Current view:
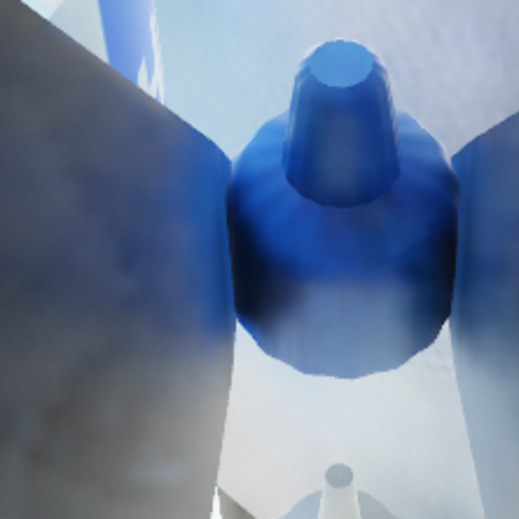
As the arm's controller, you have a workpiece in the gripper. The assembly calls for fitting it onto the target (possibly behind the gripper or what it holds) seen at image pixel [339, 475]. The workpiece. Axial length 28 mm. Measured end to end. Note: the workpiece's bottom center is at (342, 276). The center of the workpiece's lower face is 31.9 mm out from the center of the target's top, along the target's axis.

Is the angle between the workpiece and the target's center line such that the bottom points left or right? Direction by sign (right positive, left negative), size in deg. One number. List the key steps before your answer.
Bottom at (342, 276)
20 mm back along its center line: (341, 134)
If it were straight, that would be at (342, 104)
The difference has a component of 1.2 px left
At about 13.3 px/mm, that's 1.2 / 13.3 = 0.1 mm
Its top leans asin(0.1 / 20) = 0° that way
Answer: 0
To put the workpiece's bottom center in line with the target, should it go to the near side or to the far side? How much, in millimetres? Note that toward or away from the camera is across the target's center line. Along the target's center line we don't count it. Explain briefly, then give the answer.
Bottom at (342, 276), target at (339, 475)
Gap along the axis ≈ 31.9 mm
Pushed straight on, it lands at (343, 473)
Its miss has a component of 1.9 px to the far side
Scale that way ≈ 8.33 px/mm
Offset = 1.9 / 8.33 = 0.2 mm
Answer: near side, 0.2 mm
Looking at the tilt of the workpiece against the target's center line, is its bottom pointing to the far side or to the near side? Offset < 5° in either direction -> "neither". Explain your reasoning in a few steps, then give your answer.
If it were straight, the workpiece would be seen about 41° from end-on
It's seen about 32° from end-on
Its top leans 41 - 32 = 9° to the near side, so its bottom points to the far side
Answer: far side
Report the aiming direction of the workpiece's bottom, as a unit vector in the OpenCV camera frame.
[0.04, 0.60, 0.80]
